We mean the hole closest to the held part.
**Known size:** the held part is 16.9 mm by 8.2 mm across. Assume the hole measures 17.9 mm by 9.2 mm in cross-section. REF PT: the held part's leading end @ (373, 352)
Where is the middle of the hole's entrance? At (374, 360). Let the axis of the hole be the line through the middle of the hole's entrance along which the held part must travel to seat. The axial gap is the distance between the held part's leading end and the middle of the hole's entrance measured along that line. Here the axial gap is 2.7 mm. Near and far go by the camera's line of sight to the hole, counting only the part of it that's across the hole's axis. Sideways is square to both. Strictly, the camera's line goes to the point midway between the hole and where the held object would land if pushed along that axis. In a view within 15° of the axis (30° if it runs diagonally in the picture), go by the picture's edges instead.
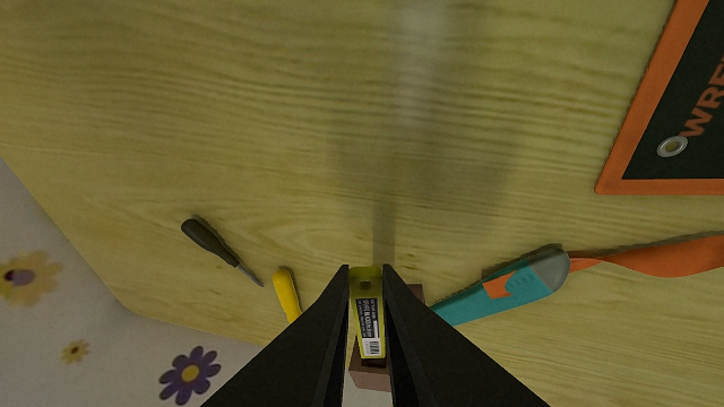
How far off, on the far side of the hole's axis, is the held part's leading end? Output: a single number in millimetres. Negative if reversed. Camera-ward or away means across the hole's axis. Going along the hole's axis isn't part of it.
+4
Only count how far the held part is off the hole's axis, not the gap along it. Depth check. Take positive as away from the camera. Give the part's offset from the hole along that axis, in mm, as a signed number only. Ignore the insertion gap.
+4
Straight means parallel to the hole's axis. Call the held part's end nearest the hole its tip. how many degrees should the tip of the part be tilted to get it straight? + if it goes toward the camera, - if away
+13.9°
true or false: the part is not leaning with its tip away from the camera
false
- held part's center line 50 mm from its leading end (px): (369, 322)
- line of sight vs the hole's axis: 28.8°
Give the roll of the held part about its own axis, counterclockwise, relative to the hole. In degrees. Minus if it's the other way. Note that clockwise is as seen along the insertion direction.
+11.0
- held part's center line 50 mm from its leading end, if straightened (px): (355, 308)
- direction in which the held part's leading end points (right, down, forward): [0.07, 0.74, 0.67]
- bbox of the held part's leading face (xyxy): [361, 345, 385, 359]
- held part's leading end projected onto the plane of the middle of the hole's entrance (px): (373, 354)
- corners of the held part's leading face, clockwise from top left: (361, 346), (384, 345), (385, 358), (361, 359)
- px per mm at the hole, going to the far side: 1.5
